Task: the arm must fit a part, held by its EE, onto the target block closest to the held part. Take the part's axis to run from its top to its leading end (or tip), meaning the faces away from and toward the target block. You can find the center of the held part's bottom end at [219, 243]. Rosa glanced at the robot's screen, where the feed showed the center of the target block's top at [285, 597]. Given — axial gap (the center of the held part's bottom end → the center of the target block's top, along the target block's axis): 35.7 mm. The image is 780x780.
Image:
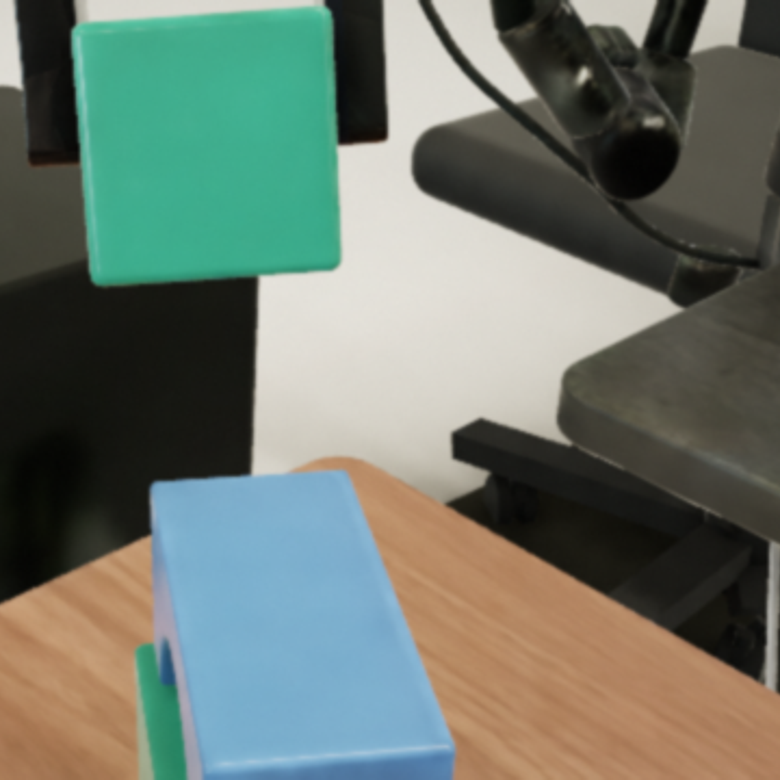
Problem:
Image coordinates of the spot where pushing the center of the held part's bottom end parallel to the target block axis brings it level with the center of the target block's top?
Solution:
[217, 473]
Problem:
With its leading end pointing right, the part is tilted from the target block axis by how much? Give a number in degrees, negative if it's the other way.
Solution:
+5
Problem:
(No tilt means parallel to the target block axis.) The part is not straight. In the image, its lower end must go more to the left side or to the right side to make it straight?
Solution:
left
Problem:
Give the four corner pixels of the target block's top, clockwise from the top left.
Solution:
[147, 478], [349, 465], [461, 750], [200, 772]
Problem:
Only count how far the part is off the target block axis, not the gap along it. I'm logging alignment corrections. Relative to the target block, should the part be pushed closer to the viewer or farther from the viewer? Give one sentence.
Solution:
It should be pushed closer to the viewer.
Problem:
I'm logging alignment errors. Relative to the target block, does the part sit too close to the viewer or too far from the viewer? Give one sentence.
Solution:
It sits too far from the viewer.
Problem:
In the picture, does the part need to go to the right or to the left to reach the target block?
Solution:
It needs to go to the right.
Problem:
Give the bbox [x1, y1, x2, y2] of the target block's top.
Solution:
[147, 465, 461, 772]
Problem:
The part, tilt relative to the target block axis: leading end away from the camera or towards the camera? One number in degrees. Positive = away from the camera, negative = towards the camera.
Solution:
-15
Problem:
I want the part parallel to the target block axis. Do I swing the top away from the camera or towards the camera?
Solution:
Towards
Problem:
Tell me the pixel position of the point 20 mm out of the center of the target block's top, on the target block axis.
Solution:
[290, 462]
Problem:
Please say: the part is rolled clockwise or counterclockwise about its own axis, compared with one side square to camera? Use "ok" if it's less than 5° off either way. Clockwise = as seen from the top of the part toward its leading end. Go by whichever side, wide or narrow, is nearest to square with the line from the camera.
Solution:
ok
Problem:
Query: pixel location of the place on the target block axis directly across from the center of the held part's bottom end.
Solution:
[294, 346]
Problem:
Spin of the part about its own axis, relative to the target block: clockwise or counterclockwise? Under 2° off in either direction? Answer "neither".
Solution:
Clockwise
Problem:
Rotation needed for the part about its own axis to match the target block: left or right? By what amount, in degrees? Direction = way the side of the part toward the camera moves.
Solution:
Right, 8°
